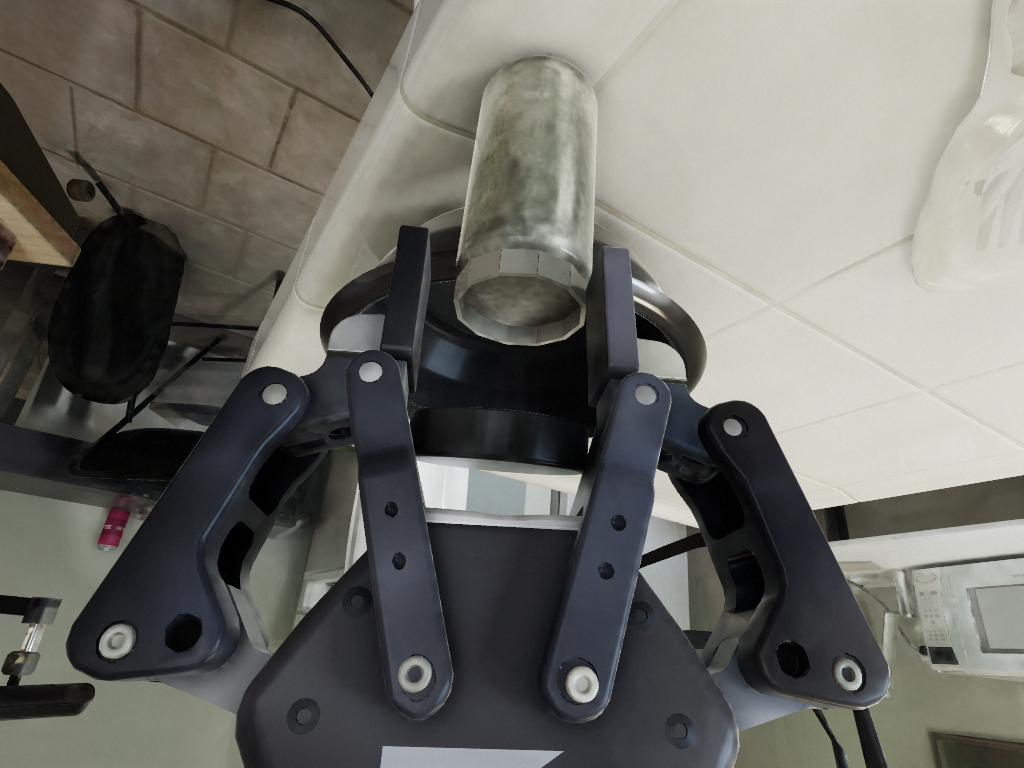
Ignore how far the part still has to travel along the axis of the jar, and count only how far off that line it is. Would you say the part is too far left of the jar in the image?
Yes
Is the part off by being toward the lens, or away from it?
Toward the lens, 6.2 mm.
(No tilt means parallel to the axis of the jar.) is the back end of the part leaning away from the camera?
yes
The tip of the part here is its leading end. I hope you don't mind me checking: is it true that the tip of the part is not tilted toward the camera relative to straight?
No
